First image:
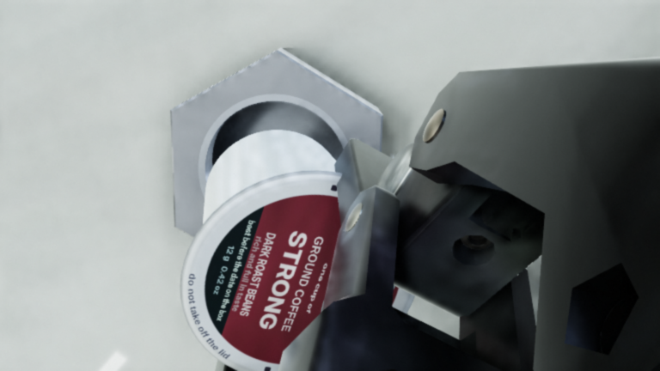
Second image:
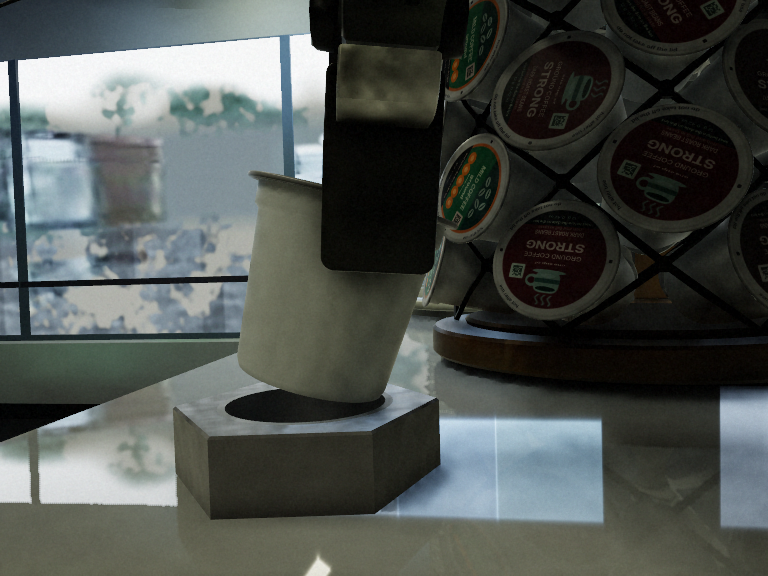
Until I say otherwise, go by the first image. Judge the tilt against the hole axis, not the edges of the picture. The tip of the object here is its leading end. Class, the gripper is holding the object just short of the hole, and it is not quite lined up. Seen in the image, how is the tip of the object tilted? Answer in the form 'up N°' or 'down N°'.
up 10.5°
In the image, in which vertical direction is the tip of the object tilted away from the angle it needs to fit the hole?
Up
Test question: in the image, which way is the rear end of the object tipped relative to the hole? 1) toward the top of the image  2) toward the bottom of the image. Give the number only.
2
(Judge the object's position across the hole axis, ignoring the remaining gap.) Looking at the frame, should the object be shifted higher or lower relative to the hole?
Higher
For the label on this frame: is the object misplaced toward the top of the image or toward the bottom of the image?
Bottom
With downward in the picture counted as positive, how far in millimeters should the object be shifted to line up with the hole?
-3.7 mm
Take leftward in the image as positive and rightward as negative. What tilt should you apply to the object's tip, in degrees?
-12.0°
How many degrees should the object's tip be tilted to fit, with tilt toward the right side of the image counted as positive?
12.0°
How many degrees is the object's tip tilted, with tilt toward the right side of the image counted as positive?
-12.0°
